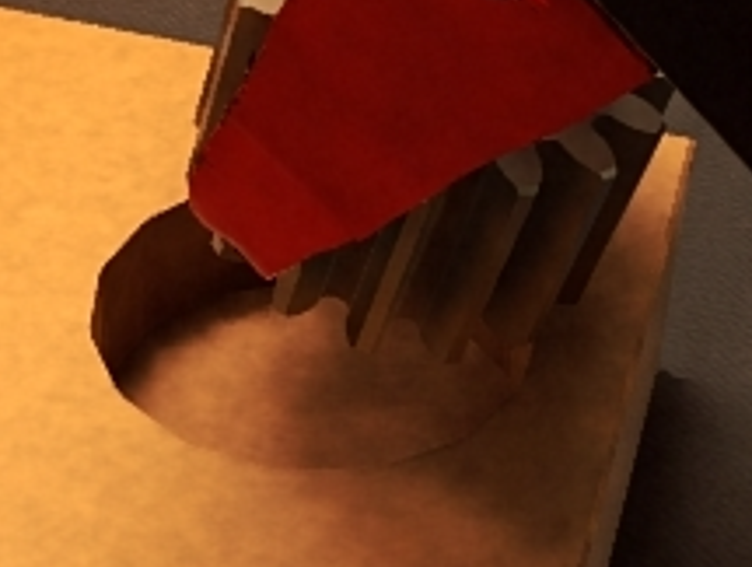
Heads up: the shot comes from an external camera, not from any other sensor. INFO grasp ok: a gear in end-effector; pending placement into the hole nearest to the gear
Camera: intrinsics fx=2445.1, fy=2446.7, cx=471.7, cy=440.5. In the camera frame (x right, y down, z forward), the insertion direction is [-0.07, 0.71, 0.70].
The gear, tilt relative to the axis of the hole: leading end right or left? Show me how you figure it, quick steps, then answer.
Leading end at (394, 196)
10 mm back along its center line: (421, 128)
If it were straight, that would be at (399, 116)
The difference has a component of 21.9 px right
At about 10.3 px/mm, that's 21.9 / 10.3 = 2.1 mm
Its back end leans asin(2.1 / 10) = 12° that way, so its leading end points left
=> left
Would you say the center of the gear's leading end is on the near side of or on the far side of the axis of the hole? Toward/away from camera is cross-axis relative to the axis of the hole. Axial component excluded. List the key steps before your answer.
Leading end at (394, 196), hole at (315, 313)
Gap along the axis ≈ 8.1 mm
Pushed straight in, it lands at (390, 258)
Its miss has a component of 58.6 px to the far side
Scale that way ≈ 6.48 px/mm
Offset = 58.6 / 6.48 = 9.0 mm
=> far side
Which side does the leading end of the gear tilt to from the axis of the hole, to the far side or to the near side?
far side
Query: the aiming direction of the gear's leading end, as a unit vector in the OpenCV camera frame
[-0.28, 0.58, 0.76]
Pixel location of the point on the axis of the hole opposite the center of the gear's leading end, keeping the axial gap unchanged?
(317, 250)
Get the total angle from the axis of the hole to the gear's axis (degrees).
15°
